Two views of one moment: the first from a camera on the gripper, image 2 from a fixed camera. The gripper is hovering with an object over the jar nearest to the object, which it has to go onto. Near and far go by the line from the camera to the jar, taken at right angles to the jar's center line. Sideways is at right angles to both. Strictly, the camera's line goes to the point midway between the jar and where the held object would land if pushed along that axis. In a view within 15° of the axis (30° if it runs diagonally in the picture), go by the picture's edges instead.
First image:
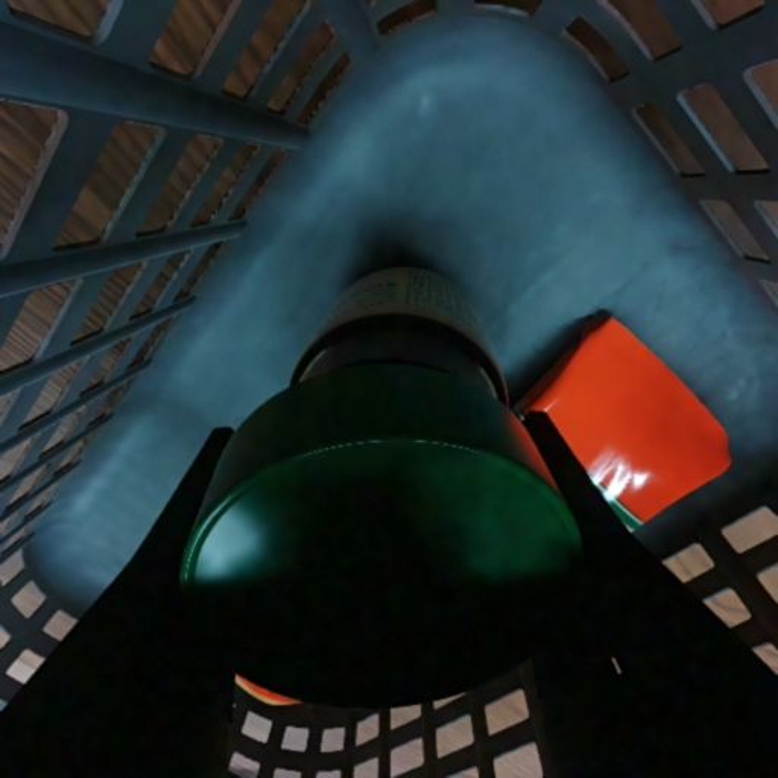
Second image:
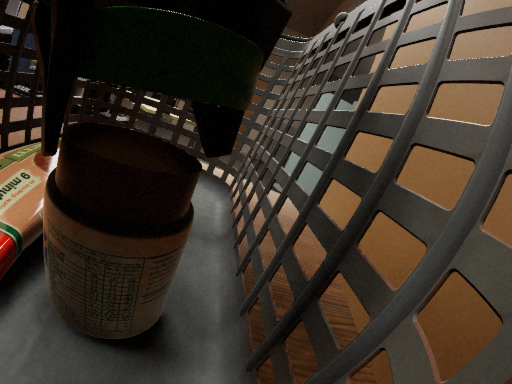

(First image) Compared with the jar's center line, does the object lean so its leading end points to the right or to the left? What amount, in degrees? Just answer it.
left, 8°
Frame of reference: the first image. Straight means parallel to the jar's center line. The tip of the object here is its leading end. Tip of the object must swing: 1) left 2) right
2
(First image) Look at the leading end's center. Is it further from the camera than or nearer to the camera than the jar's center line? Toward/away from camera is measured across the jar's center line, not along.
nearer
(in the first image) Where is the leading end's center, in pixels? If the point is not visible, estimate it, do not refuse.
(381, 510)
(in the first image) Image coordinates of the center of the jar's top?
(390, 463)
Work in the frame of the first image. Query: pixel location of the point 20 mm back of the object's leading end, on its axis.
(386, 598)
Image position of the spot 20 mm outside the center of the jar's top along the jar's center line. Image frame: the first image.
(384, 519)
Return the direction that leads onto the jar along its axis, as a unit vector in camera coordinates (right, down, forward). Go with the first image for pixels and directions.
[0.07, -0.46, 0.88]
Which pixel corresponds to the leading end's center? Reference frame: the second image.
(161, 87)
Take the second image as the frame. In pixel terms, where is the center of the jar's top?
(134, 143)
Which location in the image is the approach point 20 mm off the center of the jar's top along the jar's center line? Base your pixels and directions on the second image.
(150, 95)
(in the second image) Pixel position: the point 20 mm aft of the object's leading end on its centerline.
(177, 35)
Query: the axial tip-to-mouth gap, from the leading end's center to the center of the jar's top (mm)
24.3 mm
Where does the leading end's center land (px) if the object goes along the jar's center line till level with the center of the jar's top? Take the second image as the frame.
(140, 149)
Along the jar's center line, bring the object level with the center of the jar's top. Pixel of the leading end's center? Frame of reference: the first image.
(389, 442)
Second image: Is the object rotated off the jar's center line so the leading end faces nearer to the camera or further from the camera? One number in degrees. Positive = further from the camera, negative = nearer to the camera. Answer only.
3
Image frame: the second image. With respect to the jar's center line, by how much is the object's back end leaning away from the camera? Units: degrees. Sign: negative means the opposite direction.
-3
